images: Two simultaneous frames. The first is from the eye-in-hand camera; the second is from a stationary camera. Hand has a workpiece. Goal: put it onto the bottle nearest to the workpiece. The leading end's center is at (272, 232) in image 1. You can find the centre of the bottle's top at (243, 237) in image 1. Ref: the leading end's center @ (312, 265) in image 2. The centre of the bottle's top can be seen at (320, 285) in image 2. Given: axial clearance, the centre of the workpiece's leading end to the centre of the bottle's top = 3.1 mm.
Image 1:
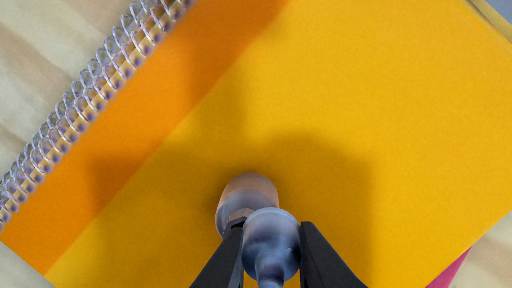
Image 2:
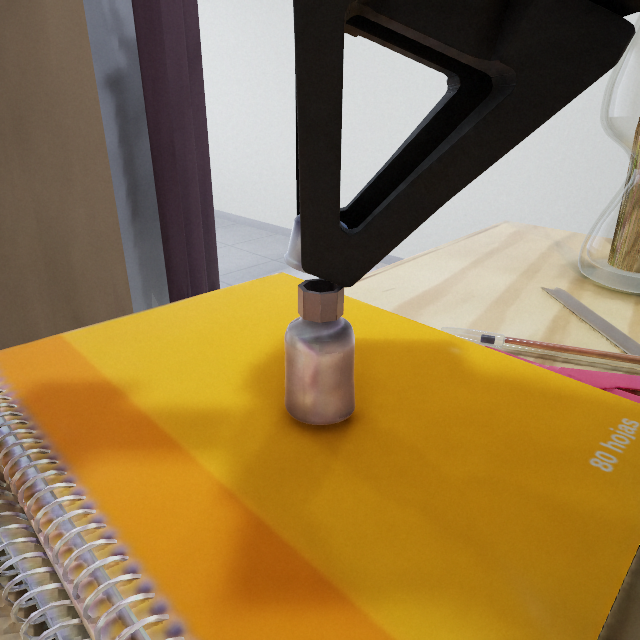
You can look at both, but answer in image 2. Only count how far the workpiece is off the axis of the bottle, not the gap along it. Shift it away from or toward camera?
Toward

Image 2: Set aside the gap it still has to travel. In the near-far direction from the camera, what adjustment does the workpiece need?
Move it nearer the camera.

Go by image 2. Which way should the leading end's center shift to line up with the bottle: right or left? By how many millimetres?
2 mm right

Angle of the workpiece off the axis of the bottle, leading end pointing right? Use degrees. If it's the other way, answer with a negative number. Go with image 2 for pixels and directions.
-12

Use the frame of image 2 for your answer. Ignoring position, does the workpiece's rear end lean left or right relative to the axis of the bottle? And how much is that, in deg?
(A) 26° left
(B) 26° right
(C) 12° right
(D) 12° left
C
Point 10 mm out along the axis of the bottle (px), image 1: (240, 251)
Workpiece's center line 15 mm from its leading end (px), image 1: (271, 266)
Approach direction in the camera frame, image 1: [0.05, -0.16, 0.99]
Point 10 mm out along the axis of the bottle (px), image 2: (321, 250)
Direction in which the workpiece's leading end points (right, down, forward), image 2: [-0.22, 0.88, 0.42]
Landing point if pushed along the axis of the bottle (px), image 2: (312, 275)
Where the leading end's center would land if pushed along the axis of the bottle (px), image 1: (272, 228)

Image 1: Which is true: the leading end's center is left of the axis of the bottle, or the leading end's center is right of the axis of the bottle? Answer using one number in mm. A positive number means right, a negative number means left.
8

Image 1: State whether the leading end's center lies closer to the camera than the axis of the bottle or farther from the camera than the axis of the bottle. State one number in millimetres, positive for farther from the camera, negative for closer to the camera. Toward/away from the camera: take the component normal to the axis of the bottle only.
-4

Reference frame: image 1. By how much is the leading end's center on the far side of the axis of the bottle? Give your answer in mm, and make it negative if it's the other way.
-4
